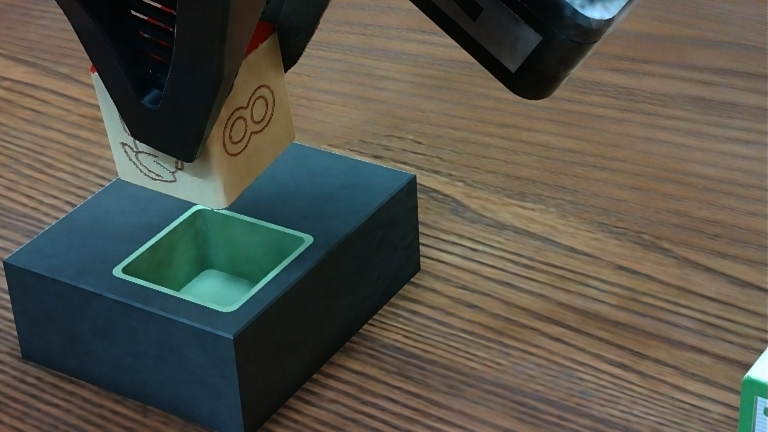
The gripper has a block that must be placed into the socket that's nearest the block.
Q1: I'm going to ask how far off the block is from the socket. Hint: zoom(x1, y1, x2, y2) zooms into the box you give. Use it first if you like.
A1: zoom(20, 32, 420, 432)
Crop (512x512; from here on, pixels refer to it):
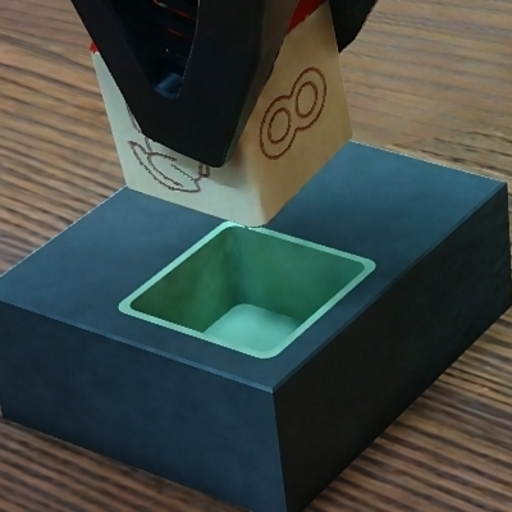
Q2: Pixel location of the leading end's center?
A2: x=241, y=161
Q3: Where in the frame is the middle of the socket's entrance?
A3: x=248, y=285
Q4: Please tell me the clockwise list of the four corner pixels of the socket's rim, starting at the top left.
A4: x=124, y=307, x=230, y=223, x=370, y=265, x=267, y=354
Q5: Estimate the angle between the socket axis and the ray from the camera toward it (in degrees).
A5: 57
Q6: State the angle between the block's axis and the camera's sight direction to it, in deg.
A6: 54
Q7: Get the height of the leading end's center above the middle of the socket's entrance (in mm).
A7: 27.6
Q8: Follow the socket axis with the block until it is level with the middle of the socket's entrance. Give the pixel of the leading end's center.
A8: x=257, y=291
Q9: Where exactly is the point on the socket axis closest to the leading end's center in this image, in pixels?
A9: x=232, y=155
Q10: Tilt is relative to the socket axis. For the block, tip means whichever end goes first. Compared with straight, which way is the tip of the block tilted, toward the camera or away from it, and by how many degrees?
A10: Away from the camera, 7°
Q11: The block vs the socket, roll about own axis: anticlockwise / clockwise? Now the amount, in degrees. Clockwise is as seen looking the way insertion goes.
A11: 1° clockwise
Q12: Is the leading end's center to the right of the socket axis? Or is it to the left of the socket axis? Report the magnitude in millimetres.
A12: 1.5 mm right
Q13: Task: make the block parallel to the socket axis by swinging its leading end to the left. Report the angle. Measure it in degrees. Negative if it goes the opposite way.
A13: 5
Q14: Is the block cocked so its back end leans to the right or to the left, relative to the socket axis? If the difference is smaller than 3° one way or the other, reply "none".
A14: Left
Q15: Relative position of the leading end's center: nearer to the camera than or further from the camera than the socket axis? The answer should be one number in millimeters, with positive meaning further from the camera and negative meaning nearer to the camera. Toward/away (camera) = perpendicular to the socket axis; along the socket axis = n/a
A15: -2.4
